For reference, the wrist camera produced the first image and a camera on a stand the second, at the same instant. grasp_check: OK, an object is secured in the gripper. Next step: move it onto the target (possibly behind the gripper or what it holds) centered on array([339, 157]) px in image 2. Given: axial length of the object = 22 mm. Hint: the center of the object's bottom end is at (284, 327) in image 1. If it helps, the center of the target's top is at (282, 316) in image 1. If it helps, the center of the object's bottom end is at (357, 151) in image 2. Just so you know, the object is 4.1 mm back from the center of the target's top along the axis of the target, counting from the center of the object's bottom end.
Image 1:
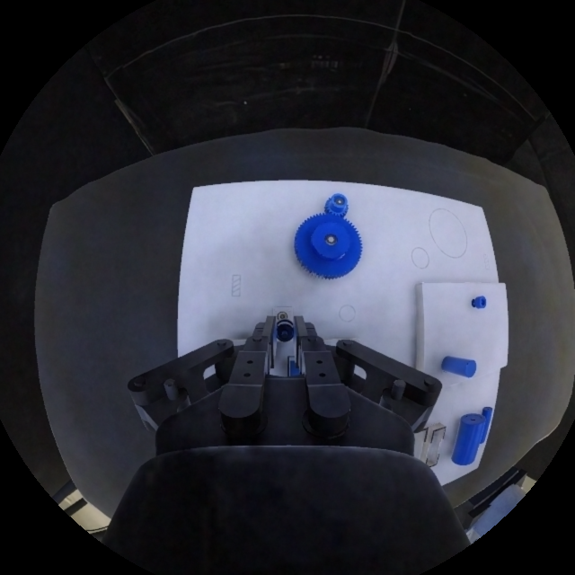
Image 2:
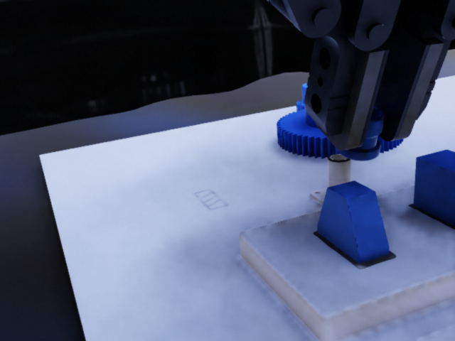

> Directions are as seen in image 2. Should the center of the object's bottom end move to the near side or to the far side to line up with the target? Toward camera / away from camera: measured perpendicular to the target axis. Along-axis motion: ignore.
Far side

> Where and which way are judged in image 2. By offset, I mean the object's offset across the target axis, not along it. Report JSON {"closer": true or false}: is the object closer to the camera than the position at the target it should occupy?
{"closer": true}

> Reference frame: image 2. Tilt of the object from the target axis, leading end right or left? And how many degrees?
Left, 7.7°

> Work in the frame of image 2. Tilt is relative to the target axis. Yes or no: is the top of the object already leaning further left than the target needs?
no

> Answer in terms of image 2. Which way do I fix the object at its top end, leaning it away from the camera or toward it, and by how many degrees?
Away from the camera, 10.8°

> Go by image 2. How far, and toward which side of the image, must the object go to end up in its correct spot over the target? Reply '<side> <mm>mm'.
left 6mm

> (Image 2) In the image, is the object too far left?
No
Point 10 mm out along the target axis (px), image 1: (281, 316)
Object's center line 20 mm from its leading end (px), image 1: (284, 335)
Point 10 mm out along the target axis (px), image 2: (339, 130)
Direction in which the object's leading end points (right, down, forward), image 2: [-0.01, 0.85, 0.53]
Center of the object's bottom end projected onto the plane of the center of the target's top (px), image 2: (358, 162)
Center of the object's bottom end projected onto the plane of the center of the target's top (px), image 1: (285, 327)
